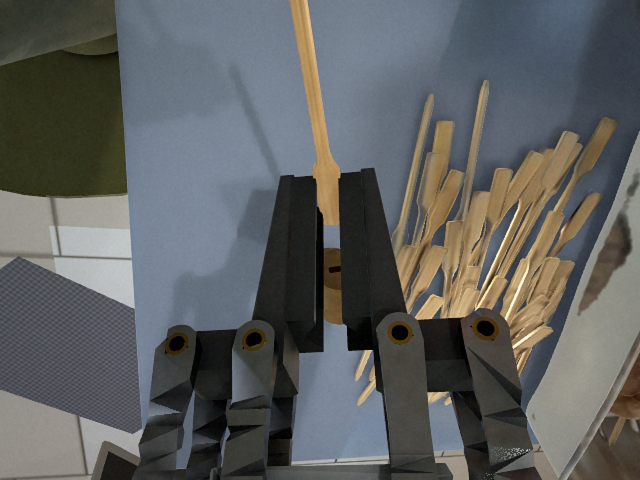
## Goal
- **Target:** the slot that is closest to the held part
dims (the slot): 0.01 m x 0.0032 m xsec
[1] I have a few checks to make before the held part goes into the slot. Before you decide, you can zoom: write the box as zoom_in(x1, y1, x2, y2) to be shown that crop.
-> zoom_in(250, 130, 420, 300)
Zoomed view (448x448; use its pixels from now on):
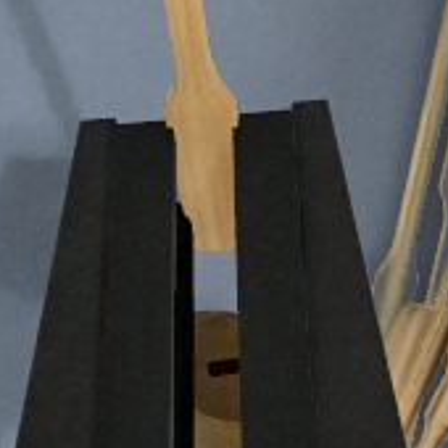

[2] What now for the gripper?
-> Swing the held part's rear end 6 deg right and 4 deg away from the camera, pivoting on its leading end. Roll it 17 deg counterclockwise, as seen from its rear end. Shift the held part 2.4 mm right. Then slide it straight in.

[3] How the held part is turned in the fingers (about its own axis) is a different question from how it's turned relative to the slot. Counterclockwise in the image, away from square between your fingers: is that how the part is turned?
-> No
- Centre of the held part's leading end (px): [222, 244]
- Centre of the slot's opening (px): [237, 365]
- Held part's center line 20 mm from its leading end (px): [207, 148]
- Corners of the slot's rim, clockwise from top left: [205, 362], [265, 352], [269, 368], [209, 377]
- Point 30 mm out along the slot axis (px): [239, 240]
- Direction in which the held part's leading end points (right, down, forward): [0.13, 0.59, 0.80]
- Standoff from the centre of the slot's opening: 29.3 mm
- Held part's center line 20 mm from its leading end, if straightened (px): [222, 140]
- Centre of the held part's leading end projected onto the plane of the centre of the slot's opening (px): [222, 366]
